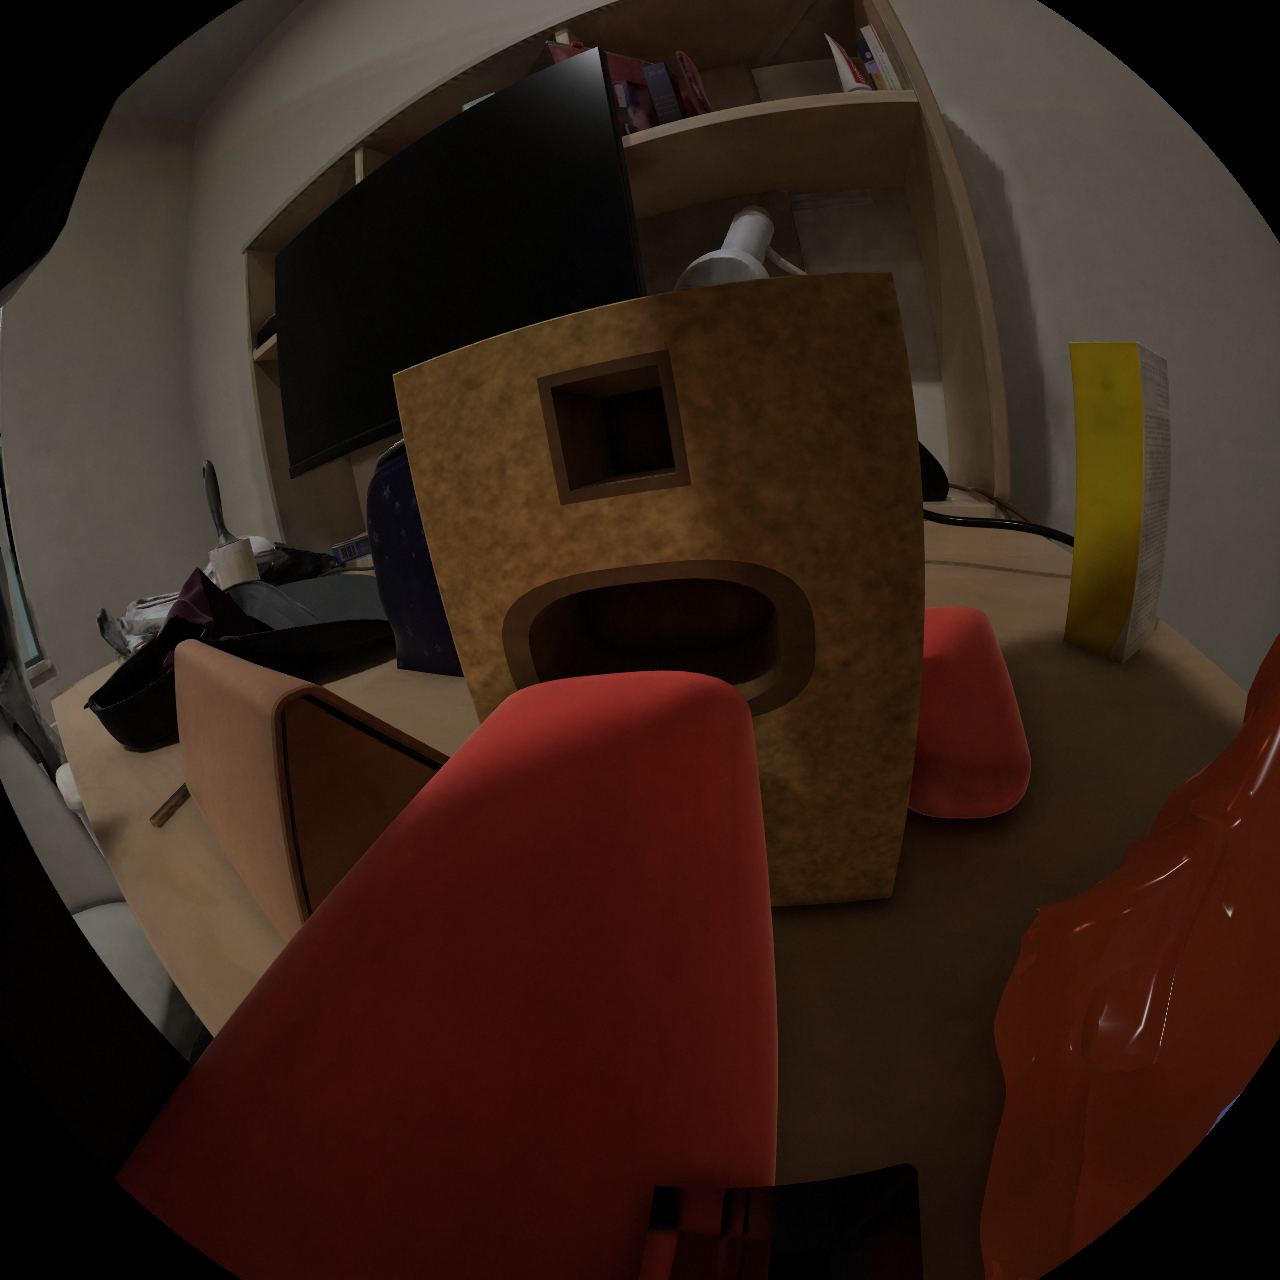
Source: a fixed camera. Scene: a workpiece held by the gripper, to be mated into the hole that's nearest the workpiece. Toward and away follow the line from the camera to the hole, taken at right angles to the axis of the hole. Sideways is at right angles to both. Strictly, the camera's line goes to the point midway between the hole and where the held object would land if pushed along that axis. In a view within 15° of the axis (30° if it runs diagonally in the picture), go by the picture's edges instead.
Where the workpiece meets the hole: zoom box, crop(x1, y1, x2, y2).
crop(230, 400, 1010, 1180)
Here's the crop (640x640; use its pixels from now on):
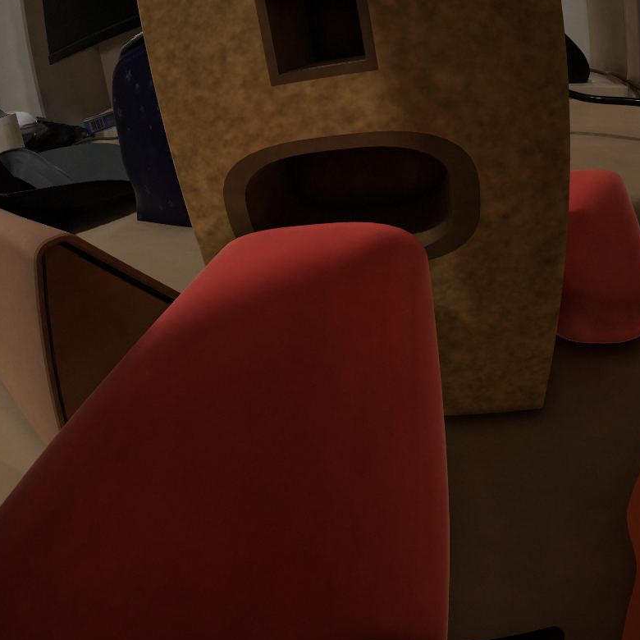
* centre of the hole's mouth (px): [345, 206]
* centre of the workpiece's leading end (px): [318, 279]
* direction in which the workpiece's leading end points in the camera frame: [0.14, -0.30, 0.94]
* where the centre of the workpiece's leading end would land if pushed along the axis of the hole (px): [329, 253]

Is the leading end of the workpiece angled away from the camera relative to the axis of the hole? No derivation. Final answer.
yes

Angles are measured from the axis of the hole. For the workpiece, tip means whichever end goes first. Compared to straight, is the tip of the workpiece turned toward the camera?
No

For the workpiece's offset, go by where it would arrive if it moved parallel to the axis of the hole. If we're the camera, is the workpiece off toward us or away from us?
away from us

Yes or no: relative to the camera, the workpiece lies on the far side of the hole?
Yes

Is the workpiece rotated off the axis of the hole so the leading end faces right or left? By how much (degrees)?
left, 1°

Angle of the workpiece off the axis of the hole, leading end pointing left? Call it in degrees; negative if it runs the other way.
1
